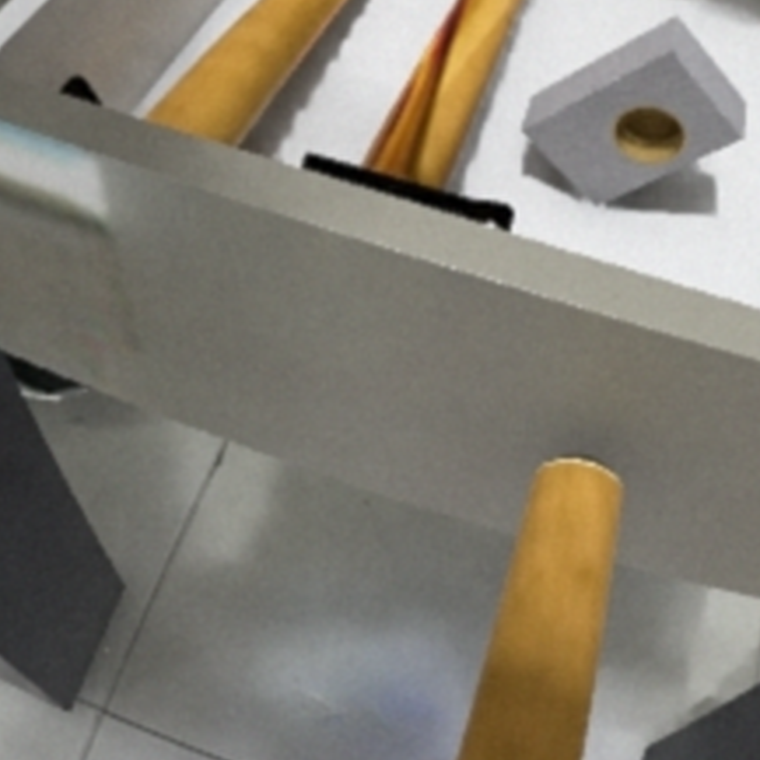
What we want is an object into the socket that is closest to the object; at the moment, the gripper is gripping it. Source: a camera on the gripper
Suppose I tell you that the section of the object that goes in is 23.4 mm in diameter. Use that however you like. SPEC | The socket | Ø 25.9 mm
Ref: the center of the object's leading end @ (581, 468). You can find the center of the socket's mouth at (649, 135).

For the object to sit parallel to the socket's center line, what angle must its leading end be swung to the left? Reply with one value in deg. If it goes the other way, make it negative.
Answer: -1
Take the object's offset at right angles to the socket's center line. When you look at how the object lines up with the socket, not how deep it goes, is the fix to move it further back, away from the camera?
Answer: Yes
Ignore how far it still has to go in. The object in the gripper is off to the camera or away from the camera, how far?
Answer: To the camera, 12.7 mm.
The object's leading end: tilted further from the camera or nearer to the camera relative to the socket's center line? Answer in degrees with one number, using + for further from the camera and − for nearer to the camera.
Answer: 6
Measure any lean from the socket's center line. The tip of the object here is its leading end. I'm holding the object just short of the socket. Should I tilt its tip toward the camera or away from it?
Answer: Toward the camera.
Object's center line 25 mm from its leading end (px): (565, 550)
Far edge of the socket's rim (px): (644, 160)
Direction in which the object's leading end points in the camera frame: [0.19, -0.63, 0.75]
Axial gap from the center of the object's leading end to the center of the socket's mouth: 148.7 mm
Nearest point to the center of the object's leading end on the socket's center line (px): (579, 490)
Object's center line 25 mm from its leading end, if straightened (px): (562, 554)
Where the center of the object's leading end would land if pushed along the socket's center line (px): (651, 109)
